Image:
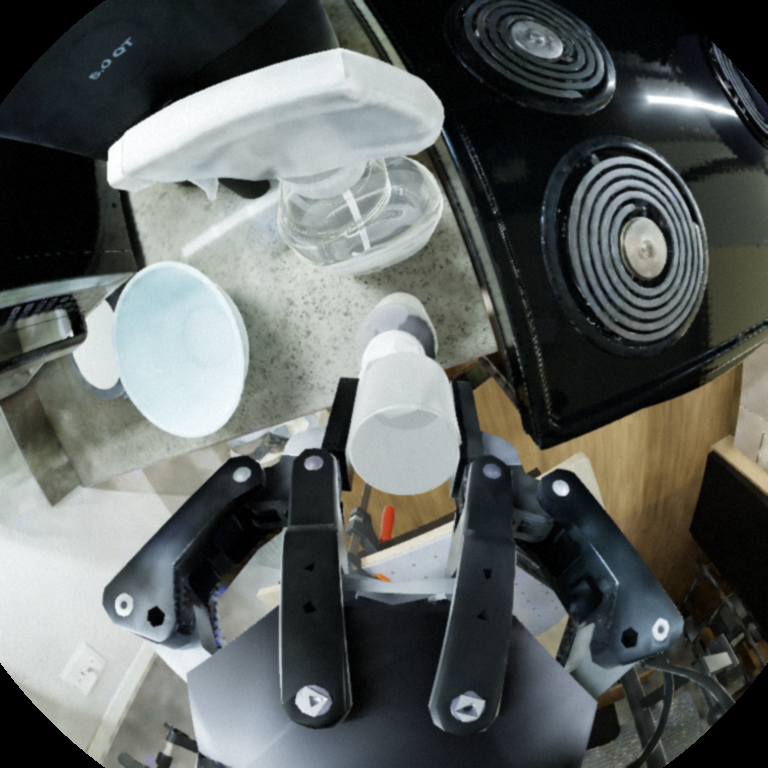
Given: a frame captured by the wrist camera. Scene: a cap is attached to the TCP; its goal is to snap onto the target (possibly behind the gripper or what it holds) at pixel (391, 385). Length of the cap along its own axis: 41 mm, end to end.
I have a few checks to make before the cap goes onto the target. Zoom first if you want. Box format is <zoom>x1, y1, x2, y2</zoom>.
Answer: <zoom>330, 330, 510, 510</zoom>
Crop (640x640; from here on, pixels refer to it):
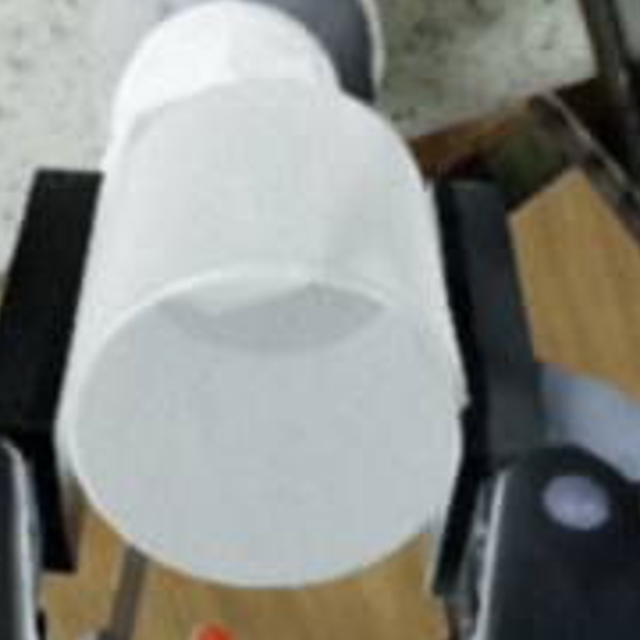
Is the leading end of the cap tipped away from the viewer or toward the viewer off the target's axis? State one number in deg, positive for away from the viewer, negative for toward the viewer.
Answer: -4.6
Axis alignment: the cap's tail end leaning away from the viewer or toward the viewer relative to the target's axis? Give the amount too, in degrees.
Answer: away, 4.6°
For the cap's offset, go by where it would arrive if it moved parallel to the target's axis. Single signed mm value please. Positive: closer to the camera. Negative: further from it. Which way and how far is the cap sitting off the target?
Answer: -1.5
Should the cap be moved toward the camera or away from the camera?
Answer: toward the camera
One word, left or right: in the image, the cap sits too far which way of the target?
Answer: right
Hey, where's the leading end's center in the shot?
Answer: (269, 228)
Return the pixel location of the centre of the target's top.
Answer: (218, 198)
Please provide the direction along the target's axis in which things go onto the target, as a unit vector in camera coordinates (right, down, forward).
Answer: [0.07, -0.33, 0.94]
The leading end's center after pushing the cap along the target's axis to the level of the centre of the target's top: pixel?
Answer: (269, 214)
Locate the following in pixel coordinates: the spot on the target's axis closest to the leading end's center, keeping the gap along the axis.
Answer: (217, 211)
